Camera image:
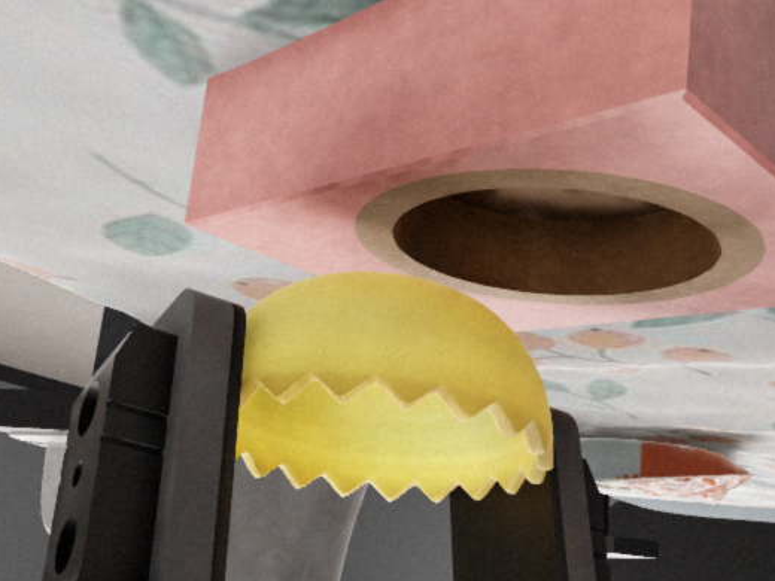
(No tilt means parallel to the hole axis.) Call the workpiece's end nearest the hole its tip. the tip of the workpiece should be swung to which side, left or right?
right

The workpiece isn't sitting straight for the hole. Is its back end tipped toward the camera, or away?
Toward

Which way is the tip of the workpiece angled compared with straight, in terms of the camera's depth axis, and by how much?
Away from the camera, 9°

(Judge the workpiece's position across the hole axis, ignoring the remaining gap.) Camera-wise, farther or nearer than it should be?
Nearer

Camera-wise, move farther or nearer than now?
Farther

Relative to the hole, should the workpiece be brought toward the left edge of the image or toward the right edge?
It should be brought toward the right edge.

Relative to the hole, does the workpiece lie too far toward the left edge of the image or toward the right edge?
It lies too far toward the left edge.
